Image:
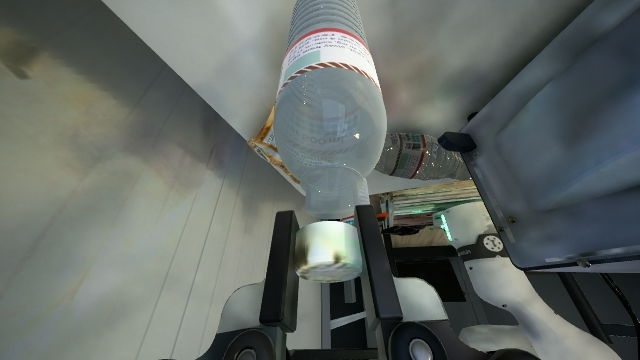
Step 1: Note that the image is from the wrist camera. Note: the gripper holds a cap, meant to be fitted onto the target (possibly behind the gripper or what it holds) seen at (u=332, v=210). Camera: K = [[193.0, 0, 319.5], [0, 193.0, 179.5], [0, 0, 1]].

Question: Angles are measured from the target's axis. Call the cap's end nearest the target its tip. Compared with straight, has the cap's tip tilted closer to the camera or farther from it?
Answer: Farther from the camera.
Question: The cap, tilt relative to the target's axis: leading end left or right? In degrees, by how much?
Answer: Left, 1°
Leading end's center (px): (327, 237)
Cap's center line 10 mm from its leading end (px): (328, 262)
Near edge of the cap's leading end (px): (326, 221)
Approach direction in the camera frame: [0.00, -0.86, 0.51]
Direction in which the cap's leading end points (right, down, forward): [-0.01, -0.73, 0.68]
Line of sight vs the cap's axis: 64°
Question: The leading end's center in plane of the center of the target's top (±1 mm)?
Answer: No
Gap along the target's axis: 11.7 mm
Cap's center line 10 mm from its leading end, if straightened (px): (328, 263)
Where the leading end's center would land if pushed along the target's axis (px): (327, 211)
